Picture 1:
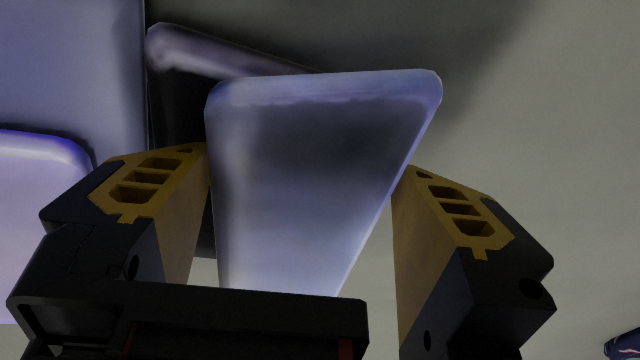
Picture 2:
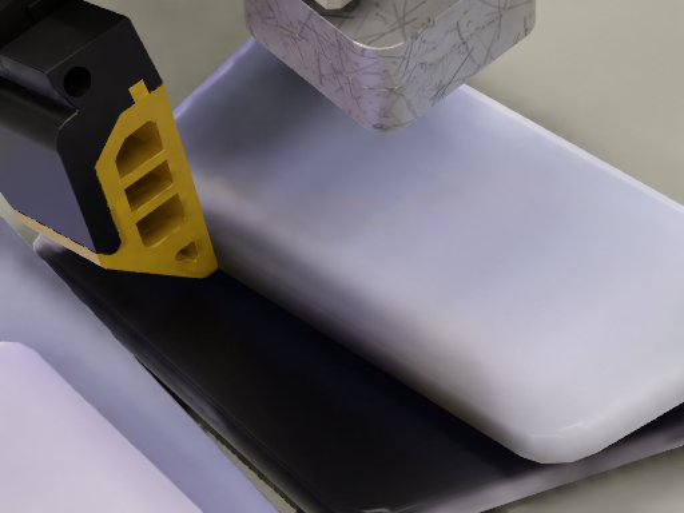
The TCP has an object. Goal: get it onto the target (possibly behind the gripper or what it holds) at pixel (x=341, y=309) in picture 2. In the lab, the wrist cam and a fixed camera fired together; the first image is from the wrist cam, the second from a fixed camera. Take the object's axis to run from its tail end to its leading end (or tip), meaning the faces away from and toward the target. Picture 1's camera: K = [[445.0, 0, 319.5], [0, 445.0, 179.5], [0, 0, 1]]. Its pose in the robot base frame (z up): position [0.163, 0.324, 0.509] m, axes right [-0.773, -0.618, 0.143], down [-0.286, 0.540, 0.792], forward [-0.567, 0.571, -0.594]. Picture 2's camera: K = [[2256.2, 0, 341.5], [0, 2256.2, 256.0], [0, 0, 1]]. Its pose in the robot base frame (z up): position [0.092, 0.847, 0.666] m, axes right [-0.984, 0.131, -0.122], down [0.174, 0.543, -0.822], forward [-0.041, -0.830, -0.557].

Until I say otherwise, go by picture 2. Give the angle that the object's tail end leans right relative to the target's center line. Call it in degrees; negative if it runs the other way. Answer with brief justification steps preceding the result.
Leading end at (410, 236)
10 mm back along its center line: (397, 200)
If it were straight, that would be at (405, 197)
The difference has a component of 7.8 px left
At about 4.82 px/mm, that's 7.8 / 4.82 = 1.6 mm
Its tail end leans asin(1.6 / 10) = 9° that way, so its leading end points right
Answer: -9

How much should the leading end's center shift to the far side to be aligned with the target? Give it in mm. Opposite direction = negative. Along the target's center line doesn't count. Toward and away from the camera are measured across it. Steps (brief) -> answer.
Picture 2: leading end at (410, 236), target at (341, 309)
Picture 1: leading end at (288, 217), target at (248, 191)
Let g be the gap along the axis, d the offset away from picture 2's camera, and s the offset to the right in picture 2
s ≈ 16.3 mm
In picture 2 it looks 12.9 mm out along the axis: 0.82 g + 0.58 d - 0.01 s = 12.9
In picture 1 it looks 12.6 mm out along the axis: 0.81 g - 0.47 d + 0.36 s = 12.6
Solving: g = 11.7 mm, d = 5.9 mm
Answer: -5.9

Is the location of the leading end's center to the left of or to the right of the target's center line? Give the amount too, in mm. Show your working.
Leading end at (410, 236), target at (341, 309)
Gap along the axis ≈ 11.8 mm
Pushed straight on, it lands at (416, 282)
Its miss has a component of 77.2 px right
Scale that way ≈ 4.72 px/mm
Offset = 77.2 / 4.72 = 16.4 mm
Answer: right, 16.4 mm

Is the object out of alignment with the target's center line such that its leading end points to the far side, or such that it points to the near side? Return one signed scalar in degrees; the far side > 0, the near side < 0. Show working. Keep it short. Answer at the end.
Leading end at (410, 236)
10 mm back along its center line: (397, 200)
If it were straight, that would be at (405, 197)
The difference has a component of 1.9 px to the near side
At about 2.6 px/mm, that's 1.9 / 2.6 = 0.7 mm
Its tail end leans asin(0.7 / 10) = 4° that way, so its leading end points to the far side
Answer: 4

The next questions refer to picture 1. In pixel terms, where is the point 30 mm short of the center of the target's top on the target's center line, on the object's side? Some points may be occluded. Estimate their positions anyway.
(252, 251)

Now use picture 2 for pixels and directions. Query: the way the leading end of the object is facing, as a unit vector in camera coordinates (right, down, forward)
[0.28, 0.75, 0.61]

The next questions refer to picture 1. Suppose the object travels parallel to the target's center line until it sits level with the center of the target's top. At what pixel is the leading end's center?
(285, 195)
